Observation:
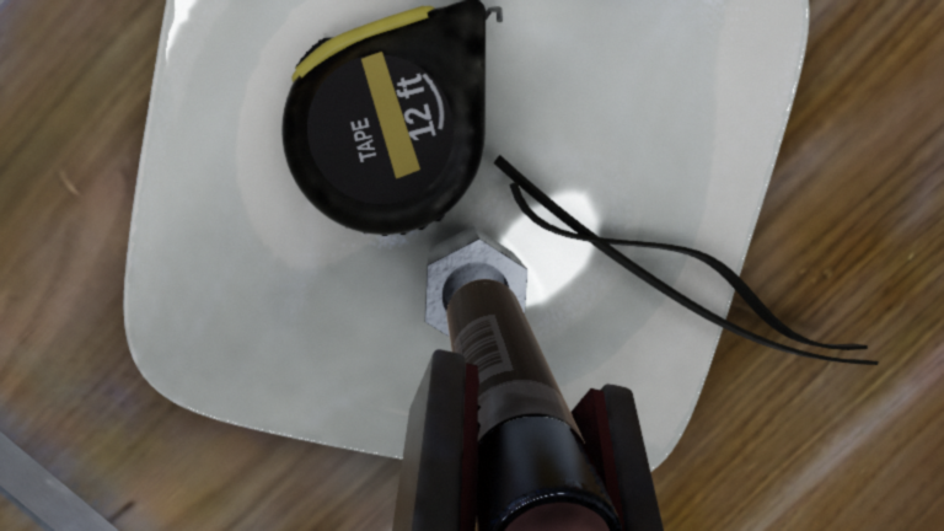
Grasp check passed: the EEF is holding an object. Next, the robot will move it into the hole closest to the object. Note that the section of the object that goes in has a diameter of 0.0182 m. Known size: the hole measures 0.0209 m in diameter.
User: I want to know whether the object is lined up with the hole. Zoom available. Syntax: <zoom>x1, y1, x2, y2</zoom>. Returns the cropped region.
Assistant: <zoom>340, 160, 620, 440</zoom>
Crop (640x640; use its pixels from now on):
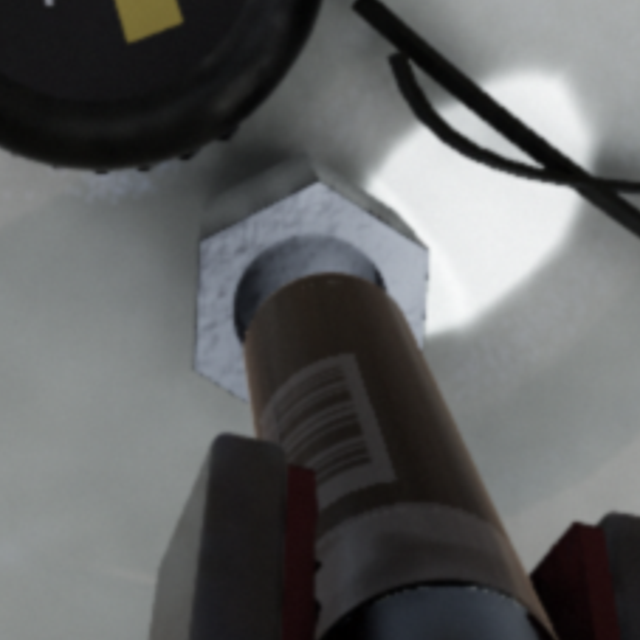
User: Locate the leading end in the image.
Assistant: [326, 346]
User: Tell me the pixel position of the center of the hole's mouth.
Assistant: [311, 311]
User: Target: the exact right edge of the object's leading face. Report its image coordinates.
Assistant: [409, 344]
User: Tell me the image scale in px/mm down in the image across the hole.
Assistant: 7.3
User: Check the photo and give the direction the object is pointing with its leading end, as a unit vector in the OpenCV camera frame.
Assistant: [-0.10, -0.33, 0.94]
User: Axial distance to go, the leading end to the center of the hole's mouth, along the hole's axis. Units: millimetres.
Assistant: Unclear when looking along the axis: about 23 to 43 mm. A side view would help.
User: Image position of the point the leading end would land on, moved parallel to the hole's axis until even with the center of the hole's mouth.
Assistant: [307, 283]
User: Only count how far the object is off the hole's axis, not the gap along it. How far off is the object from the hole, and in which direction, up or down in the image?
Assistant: 3.8 mm up
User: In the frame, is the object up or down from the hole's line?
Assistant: It's up from the line in the frame.
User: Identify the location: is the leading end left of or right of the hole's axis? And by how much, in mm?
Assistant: Left, 0.5 mm
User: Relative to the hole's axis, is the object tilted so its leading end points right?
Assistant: No
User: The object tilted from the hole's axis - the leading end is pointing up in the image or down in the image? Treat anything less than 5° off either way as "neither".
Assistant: Up
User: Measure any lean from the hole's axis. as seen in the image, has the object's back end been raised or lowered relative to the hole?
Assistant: it's been lowered.
